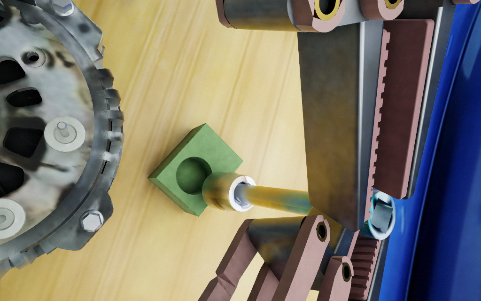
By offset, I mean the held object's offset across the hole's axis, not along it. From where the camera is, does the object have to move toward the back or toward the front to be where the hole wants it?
front
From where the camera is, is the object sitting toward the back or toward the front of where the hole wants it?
back
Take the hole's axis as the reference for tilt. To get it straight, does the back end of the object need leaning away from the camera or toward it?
Toward the camera
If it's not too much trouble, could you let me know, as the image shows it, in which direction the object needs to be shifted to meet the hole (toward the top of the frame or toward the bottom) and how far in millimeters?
Toward the top of the frame, 11.2 mm
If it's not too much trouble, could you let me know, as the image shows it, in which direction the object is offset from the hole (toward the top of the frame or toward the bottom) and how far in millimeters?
Toward the bottom of the frame, 11.2 mm
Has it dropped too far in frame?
Yes
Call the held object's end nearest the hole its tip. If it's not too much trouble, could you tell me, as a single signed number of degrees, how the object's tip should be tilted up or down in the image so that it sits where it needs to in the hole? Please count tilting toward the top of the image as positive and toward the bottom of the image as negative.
-2°
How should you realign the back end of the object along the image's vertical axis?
Tilt it up
